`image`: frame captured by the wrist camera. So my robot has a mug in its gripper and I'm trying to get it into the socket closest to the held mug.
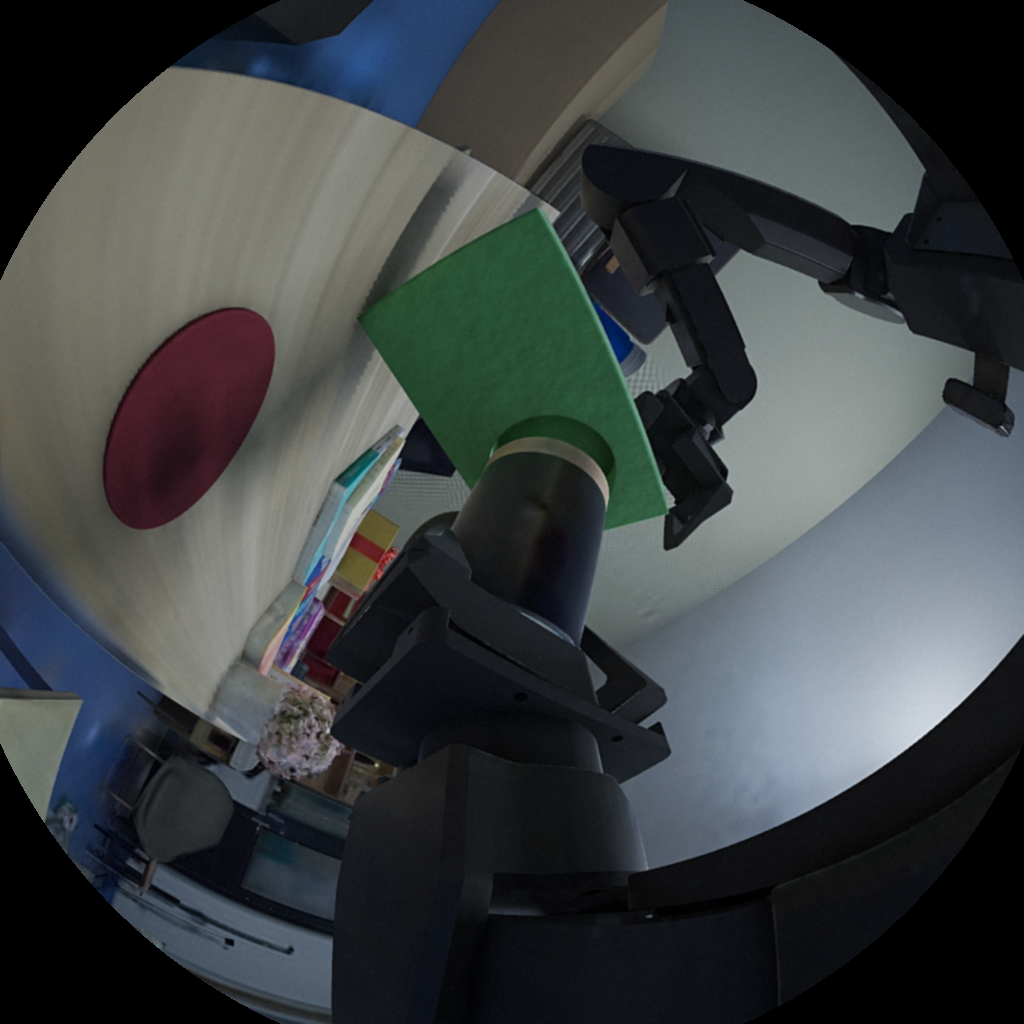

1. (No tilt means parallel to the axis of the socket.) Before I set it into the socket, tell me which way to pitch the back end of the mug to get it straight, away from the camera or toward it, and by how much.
Toward the camera by 8°
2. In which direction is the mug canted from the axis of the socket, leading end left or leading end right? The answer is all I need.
right
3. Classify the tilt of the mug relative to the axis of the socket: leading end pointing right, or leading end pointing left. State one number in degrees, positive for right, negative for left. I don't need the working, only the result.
+5
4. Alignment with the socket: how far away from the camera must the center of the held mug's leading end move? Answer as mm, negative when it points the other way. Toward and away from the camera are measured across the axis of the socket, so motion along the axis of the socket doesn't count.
-3.2
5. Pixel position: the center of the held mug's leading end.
(546, 485)
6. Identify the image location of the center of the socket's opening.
(551, 472)
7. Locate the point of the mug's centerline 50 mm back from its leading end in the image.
(524, 547)
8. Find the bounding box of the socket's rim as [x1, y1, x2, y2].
[489, 415, 616, 520]
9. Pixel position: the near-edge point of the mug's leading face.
(555, 436)
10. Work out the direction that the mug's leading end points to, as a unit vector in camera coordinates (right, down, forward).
[0.29, -0.71, 0.64]
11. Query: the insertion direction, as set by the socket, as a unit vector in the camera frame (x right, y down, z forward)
[0.19, -0.63, 0.75]
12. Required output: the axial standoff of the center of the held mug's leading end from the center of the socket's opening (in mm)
10.0 mm
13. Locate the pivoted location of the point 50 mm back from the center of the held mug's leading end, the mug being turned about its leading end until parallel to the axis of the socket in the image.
(534, 541)
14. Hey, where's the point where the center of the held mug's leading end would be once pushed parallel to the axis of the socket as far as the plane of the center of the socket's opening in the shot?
(548, 475)
